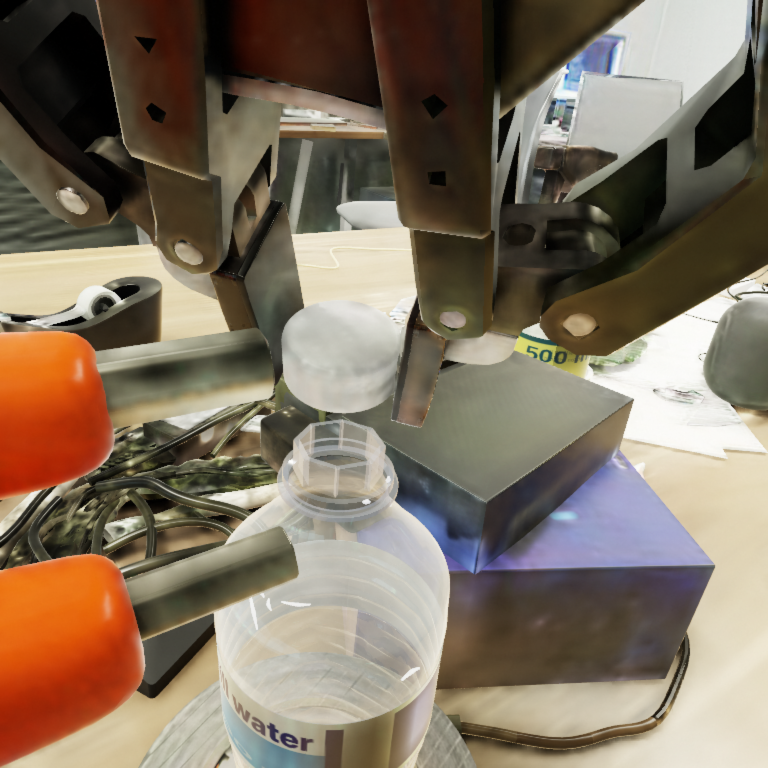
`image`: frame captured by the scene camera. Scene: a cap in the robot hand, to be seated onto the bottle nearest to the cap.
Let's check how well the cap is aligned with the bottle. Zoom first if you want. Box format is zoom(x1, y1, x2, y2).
zoom(190, 290, 460, 560)
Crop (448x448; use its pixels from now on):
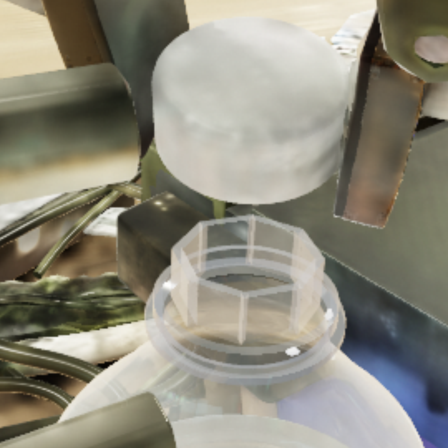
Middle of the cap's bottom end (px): x=251, y=134
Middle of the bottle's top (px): x=249, y=254
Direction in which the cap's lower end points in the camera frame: [-0.11, 0.72, 0.68]
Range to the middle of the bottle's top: 14.5 cm
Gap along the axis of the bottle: 18 mm
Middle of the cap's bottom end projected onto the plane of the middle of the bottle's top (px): x=244, y=243
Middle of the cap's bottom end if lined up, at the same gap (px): x=256, y=143
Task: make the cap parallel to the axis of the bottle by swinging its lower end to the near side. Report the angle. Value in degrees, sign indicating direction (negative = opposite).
+16
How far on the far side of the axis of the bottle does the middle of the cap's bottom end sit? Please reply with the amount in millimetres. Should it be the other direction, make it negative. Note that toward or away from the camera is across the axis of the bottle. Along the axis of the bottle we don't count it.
+3
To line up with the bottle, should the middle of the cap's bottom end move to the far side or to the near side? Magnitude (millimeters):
3 mm to the near side
